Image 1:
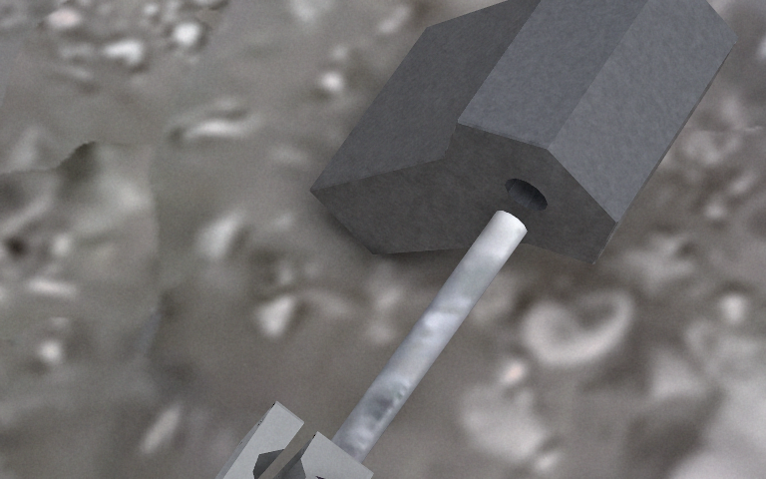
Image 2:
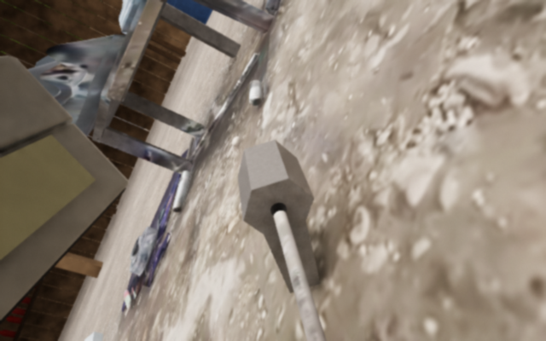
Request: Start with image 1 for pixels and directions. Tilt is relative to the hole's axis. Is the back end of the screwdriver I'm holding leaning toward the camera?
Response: No.

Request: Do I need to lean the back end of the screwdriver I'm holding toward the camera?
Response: Yes.

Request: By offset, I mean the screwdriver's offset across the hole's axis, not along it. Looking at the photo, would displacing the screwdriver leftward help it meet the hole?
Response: Yes

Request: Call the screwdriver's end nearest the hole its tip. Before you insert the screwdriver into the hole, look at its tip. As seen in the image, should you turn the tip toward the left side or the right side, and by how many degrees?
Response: The left side, 2 degrees

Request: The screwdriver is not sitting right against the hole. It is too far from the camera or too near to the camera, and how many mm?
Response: Too near to the camera, by 1.6 mm.

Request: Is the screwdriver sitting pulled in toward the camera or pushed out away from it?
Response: Pulled in toward the camera, 1.6 mm.
